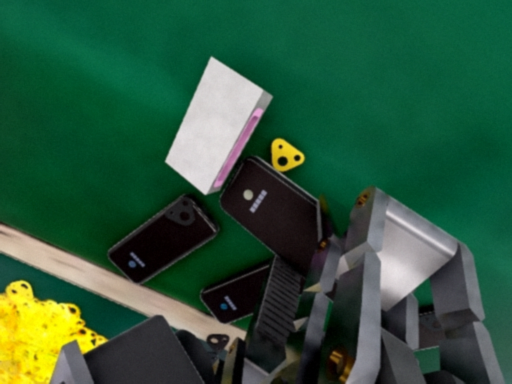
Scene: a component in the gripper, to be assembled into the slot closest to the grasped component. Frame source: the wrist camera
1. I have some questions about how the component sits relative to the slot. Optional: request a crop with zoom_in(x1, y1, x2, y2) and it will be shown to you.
zoom_in(180, 80, 390, 290)
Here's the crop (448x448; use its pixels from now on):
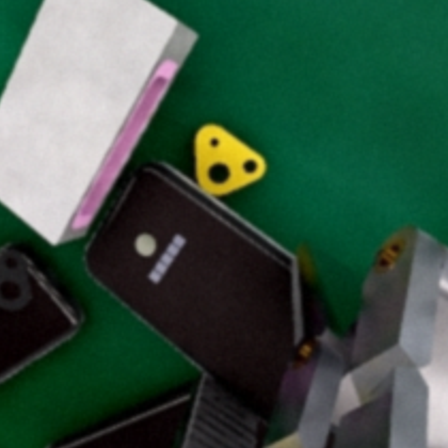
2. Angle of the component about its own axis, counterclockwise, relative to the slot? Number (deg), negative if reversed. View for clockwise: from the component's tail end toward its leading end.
-3
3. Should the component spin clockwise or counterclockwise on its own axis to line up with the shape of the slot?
counterclockwise
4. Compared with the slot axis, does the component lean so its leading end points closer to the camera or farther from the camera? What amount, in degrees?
farther, 1°
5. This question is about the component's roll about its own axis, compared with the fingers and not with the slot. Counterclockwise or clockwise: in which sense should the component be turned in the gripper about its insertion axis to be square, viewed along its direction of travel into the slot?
Counterclockwise
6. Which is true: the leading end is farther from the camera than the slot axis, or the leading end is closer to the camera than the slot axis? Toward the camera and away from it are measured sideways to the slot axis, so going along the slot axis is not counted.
farther
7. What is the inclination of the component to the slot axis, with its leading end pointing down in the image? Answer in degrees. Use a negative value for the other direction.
0
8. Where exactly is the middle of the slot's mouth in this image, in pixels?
(121, 150)
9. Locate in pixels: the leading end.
(111, 210)
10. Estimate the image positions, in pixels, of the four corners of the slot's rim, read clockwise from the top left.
(155, 74), (168, 79), (92, 214), (76, 217)
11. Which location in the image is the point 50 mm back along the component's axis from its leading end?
(227, 300)
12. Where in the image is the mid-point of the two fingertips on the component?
(274, 332)
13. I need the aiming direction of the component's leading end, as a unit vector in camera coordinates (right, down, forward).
[-0.77, -0.59, 0.24]
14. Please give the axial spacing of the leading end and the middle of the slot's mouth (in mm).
1 mm
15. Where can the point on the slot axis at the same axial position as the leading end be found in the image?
(124, 152)
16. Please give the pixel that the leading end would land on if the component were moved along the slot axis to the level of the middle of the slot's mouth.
(108, 208)
